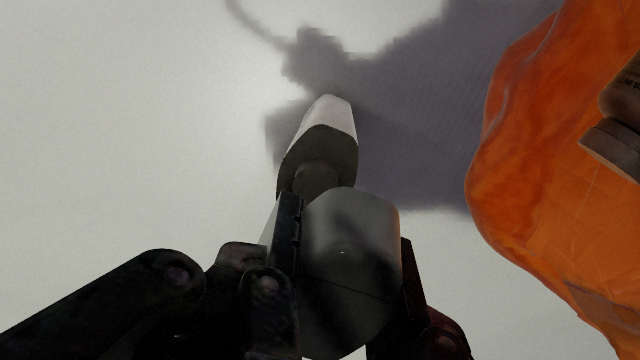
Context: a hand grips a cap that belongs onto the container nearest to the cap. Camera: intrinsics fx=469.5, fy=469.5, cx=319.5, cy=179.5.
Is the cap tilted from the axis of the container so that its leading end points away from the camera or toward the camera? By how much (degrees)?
19° toward
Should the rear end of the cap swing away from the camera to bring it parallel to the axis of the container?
No
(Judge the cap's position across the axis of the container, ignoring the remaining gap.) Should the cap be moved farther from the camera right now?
No
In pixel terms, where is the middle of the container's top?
[315, 188]
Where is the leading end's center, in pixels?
[336, 248]
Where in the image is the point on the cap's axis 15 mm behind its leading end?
[334, 288]
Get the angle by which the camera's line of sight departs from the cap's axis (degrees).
45
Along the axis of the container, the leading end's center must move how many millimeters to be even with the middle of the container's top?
49.4 mm
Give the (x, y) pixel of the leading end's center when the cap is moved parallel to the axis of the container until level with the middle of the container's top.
[337, 192]
